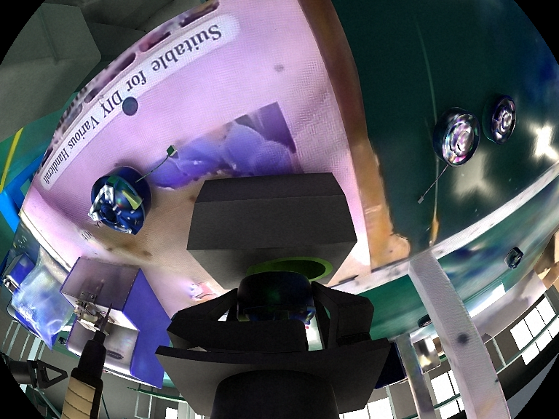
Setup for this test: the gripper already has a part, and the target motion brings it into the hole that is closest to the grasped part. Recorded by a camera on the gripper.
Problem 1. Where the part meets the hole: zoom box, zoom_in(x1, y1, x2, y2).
zoom_in(170, 140, 380, 350)
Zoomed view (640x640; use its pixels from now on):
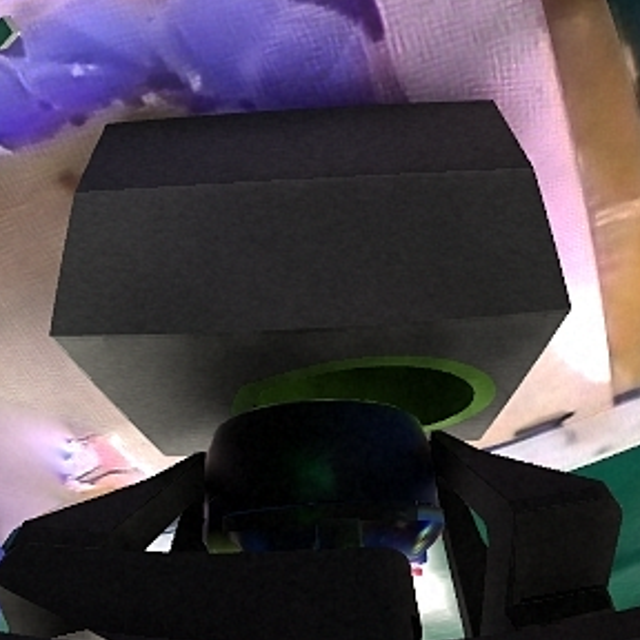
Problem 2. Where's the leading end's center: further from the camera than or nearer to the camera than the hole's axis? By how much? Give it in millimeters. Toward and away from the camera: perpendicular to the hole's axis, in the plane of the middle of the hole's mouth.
Nearer, 7.7 mm
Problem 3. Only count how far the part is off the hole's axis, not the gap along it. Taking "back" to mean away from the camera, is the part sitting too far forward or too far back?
too far forward
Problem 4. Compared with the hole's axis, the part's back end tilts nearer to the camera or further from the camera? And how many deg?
Further, 1°
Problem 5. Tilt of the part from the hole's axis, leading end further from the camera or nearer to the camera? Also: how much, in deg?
Nearer, 1°
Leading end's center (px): [317, 427]
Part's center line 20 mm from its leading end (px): [321, 496]
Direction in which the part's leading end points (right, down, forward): [-0.06, -0.83, 0.56]
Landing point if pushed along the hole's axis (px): [316, 402]
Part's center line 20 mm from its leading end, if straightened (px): [321, 496]
